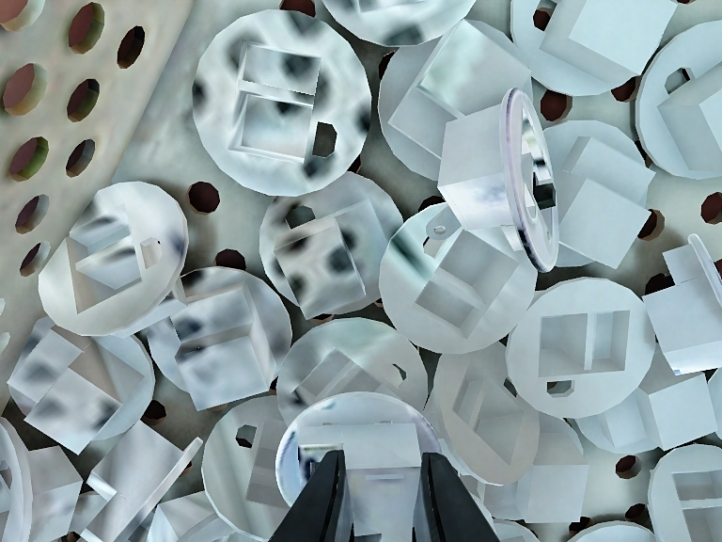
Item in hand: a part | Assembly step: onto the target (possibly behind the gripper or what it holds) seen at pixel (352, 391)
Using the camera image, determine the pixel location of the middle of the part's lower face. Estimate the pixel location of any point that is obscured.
(359, 461)

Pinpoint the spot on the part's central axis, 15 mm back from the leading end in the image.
(362, 514)

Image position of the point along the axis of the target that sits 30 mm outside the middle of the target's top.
(361, 481)

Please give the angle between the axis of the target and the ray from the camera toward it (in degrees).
28.8 deg

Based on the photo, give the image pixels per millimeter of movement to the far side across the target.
4.1

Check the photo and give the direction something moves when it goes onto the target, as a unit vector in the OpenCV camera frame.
[-0.06, -0.27, 0.96]

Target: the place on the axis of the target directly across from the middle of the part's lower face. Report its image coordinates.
(355, 418)

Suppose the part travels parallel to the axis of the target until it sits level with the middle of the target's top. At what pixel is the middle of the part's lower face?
(356, 431)

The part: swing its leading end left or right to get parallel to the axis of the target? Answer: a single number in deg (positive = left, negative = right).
1.6

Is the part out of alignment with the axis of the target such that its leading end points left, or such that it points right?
right

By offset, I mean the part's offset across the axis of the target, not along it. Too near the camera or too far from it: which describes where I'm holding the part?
Too far from it.

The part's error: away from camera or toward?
Away from the camera.

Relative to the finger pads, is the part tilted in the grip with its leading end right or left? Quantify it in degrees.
left, 4.0 deg

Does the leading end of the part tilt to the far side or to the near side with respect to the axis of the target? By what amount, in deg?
near side, 0.1 deg
